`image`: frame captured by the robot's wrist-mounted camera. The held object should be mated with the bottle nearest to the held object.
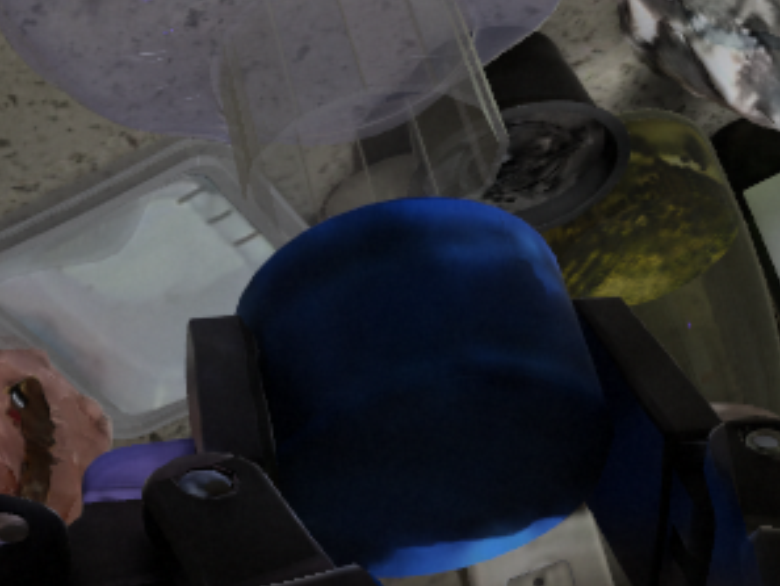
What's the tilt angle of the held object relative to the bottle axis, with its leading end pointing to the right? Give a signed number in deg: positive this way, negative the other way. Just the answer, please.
1

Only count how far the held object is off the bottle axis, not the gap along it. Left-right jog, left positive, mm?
-2 mm

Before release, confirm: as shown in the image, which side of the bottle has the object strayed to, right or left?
Left

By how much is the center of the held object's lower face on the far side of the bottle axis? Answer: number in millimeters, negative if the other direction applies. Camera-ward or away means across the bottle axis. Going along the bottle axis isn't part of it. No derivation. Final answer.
0

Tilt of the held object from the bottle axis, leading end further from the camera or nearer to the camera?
Further

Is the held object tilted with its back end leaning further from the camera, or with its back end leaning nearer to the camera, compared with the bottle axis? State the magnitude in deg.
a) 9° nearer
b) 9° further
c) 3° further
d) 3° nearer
a
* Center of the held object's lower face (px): (396, 309)
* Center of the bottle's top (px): (377, 173)
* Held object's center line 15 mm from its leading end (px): (419, 407)
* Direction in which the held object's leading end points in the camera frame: [-0.07, -0.71, 0.70]
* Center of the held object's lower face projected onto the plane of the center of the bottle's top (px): (360, 179)
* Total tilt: 9°
